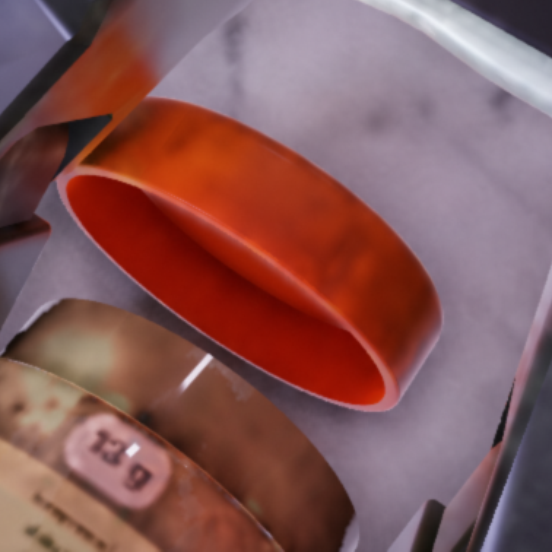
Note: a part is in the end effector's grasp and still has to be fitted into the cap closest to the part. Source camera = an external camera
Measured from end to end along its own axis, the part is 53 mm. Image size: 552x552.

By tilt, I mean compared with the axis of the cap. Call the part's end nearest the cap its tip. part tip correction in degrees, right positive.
-3
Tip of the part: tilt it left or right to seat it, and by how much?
Left by 3°
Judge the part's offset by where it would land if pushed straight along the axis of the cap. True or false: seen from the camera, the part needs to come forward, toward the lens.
False
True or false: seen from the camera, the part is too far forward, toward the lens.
True
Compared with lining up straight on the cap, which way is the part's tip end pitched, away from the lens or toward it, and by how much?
Away from the lens, 13°
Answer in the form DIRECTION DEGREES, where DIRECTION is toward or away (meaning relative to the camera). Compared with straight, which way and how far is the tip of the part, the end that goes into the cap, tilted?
away 13
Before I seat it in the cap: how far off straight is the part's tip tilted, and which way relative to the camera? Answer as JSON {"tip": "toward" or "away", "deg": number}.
{"tip": "away", "deg": 13}
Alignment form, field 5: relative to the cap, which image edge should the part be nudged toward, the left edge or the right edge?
Left edge
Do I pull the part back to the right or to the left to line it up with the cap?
left
